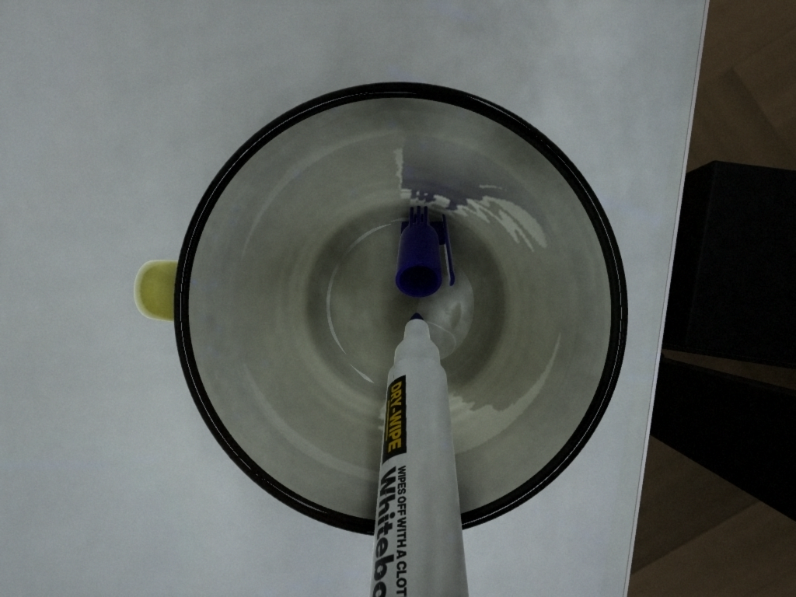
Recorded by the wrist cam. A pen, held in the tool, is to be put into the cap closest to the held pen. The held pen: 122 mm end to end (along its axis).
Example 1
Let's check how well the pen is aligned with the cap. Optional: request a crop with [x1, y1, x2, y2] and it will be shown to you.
[340, 230, 510, 400]
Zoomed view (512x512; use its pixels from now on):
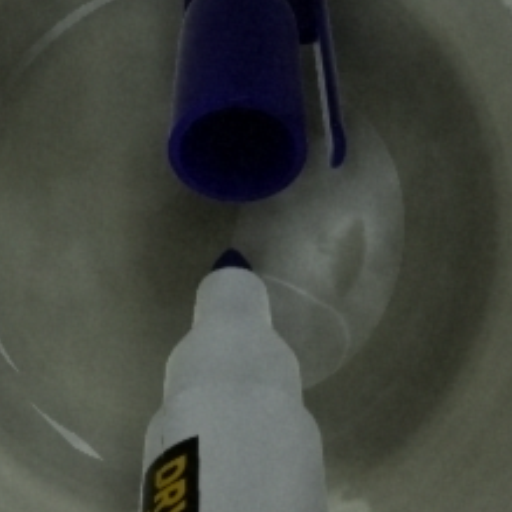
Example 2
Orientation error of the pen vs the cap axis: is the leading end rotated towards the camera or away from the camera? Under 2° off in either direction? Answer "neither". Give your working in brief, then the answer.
Leading end at [231, 253]
30 mm back along its center line: [233, 459]
If it were straight, that would be at [227, 500]
The difference has a component of 36.0 px towards the camera
At about 6.31 px/mm, that's 36.0 / 6.31 = 5.7 mm
Its tail end leans asin(5.7 / 30) = 11° that way, so its leading end points away from the camera
Answer: away
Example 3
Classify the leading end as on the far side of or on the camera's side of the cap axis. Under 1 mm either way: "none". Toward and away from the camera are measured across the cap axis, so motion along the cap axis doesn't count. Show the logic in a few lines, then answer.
Leading end at [231, 253], cap at [237, 153]
Gap along the axis ≈ 10.7 mm
Pushed straight in, it lands at [232, 186]
Its miss has a component of 33.4 px away from the camera
Scale that way ≈ 6.54 px/mm
Offset = 33.4 / 6.54 = 5.1 mm
Answer: far side
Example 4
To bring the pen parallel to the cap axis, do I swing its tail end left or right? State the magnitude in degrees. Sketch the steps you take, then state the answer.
Leading end at [231, 253]
30 mm back along its center line: [233, 459]
If it were straight, that would be at [227, 500]
The difference has a component of 5.4 px right
At about 11.66 px/mm, that's 5.4 / 11.66 = 0.5 mm
Its tail end leans asin(0.5 / 30) = 1° that way, so its leading end points left
Answer: left, 1°
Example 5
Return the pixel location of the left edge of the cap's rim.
[178, 152]
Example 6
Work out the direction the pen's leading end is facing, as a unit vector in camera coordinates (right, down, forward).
[0.04, -0.54, 0.84]
